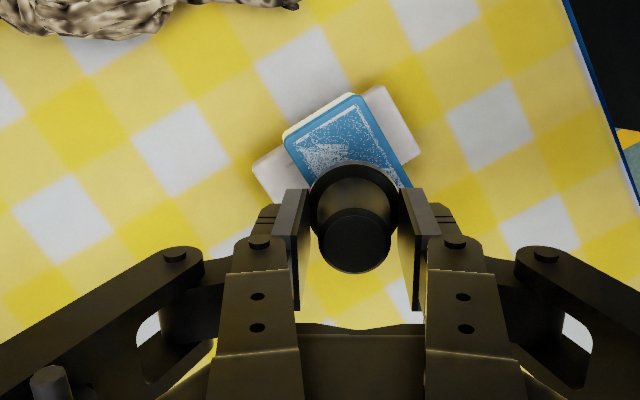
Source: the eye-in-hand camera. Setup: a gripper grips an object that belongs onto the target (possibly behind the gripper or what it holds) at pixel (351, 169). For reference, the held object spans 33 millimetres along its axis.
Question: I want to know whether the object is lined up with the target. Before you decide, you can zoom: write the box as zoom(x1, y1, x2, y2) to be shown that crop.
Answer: zoom(140, 0, 490, 350)
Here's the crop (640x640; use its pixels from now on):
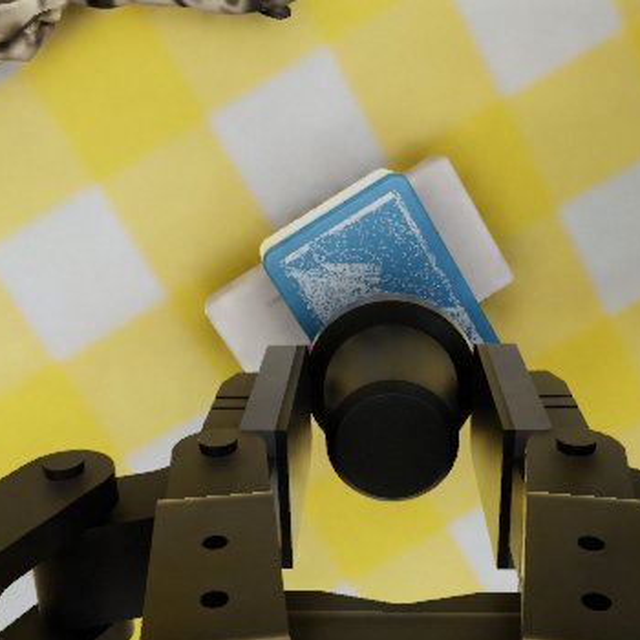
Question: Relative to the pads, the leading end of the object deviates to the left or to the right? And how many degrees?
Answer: 0°
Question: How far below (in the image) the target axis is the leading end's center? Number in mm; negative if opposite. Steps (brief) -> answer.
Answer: Leading end at (390, 372), target at (387, 309)
Gap along the axis ≈ 5.6 mm
Pushed straight on, it lands at (385, 364)
Its miss has a component of 55.1 px toward the bottom of the picture
Scale that way ≈ 5.13 px/mm
Offset = 55.1 / 5.13 = 10.7 mm
=> 10.7
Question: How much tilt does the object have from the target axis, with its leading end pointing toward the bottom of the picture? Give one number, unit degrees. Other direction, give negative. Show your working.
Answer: Leading end at (390, 372)
30 mm back along its center line: (392, 438)
If it were straight, that would be at (423, 423)
The difference has a component of 14.4 px toward the bottom of the picture
At about 6.16 px/mm, that's 14.4 / 6.16 = 2.3 mm
Its tail end leans asin(2.3 / 30) = 4° that way, so its leading end points toward the top of the picture
=> -4
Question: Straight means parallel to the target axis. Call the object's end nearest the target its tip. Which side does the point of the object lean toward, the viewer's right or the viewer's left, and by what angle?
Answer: The viewer's right, 9°
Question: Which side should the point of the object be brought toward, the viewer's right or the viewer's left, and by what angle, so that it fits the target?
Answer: The viewer's left, 9°
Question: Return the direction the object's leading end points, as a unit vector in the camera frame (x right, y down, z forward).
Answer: [0.05, -0.33, 0.94]
